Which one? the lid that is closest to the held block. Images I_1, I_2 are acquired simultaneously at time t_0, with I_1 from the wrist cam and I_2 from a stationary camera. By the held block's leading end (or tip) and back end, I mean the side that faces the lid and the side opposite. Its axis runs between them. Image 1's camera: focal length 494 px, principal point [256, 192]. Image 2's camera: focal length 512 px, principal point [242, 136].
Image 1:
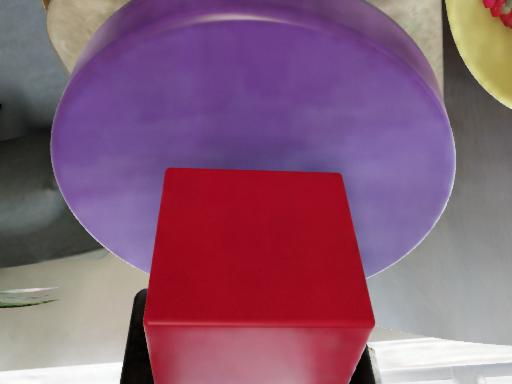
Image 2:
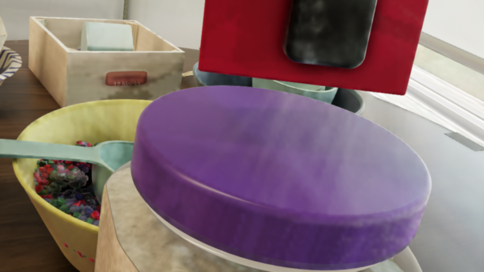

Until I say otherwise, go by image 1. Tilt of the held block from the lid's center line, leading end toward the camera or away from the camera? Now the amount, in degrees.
Away, 3.1°
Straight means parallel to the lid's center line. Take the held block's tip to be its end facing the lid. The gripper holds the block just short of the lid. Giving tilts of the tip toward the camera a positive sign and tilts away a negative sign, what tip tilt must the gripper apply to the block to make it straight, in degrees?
+3.1°
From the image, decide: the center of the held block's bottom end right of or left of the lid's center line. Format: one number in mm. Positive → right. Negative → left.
-0.4
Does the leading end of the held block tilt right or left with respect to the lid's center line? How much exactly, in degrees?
Left, 3.9°
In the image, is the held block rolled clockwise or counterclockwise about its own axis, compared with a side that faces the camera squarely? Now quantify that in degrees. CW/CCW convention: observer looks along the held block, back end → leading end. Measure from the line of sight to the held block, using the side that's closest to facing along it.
Clockwise, 3.6°
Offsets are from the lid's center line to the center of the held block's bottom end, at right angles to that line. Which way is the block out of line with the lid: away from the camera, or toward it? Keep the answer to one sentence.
It is out of line toward the camera.
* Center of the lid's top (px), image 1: [252, 200]
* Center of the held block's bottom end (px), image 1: [245, 274]
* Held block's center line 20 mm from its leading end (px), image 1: [247, 368]
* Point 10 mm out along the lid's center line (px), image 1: [250, 234]
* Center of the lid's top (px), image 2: [286, 136]
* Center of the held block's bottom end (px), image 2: [296, 72]
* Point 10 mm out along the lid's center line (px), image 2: [293, 107]
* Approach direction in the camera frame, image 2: [-0.19, 0.90, 0.40]
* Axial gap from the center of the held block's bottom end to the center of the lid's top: 21.7 mm
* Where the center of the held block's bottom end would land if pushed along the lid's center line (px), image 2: [281, 135]
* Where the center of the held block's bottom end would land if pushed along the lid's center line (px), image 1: [250, 195]
